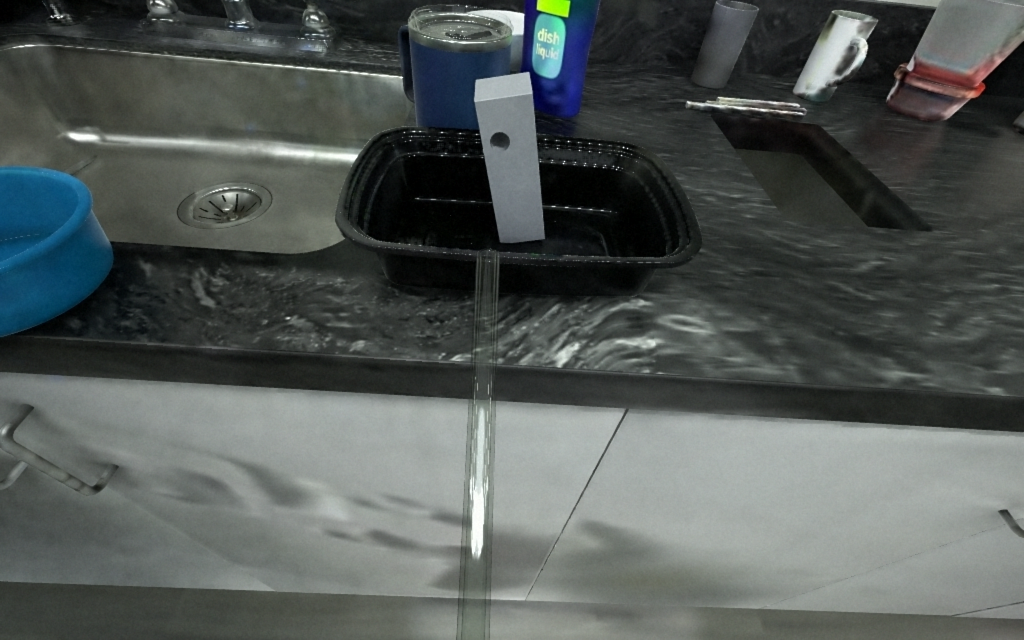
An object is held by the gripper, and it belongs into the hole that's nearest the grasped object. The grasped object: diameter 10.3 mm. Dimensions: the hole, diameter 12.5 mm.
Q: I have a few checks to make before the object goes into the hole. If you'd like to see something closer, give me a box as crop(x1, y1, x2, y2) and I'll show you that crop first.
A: crop(320, 100, 600, 380)
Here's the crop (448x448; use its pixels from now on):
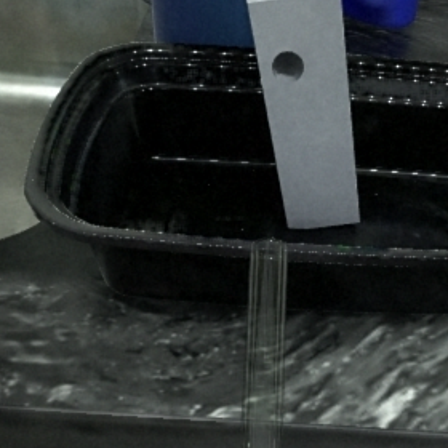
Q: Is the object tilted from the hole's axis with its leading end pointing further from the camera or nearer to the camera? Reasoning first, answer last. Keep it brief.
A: Leading end at (269, 247)
30 mm back along its center line: (265, 347)
If it were straight, that would be at (268, 324)
The difference has a component of 27.7 px further from the camera
At about 2.75 px/mm, that's 27.7 / 2.75 = 10.1 mm
Its back end leans asin(10.1 / 30) = 20° that way, so its leading end points nearer to the camera
Answer: nearer
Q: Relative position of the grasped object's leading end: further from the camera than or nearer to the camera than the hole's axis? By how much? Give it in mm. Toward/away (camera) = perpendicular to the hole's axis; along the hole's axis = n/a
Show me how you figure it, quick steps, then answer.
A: Leading end at (269, 247), hole at (287, 67)
Gap along the axis ≈ 113.1 mm
Pushed straight in, it lands at (271, 61)
Its miss has a component of 6.3 px nearer to the camera
Scale that way ≈ 2.54 px/mm
Offset = 6.3 / 2.54 = 2.5 mm
Answer: 2.5 mm nearer
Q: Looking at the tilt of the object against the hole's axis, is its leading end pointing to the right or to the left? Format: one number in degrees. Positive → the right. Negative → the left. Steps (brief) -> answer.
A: Leading end at (269, 247)
30 mm back along its center line: (265, 347)
If it were straight, that would be at (268, 324)
The difference has a component of 4.0 px to the left
At about 3.99 px/mm, that's 4.0 / 3.99 = 1.0 mm
Its back end leans asin(1.0 / 30) = 2° that way, so its leading end points to the right
Answer: 2
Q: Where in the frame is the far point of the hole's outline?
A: (287, 82)
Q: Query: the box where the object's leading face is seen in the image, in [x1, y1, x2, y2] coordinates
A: [250, 236, 287, 256]
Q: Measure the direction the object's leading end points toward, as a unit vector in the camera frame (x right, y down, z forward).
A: [0.01, -0.92, 0.39]
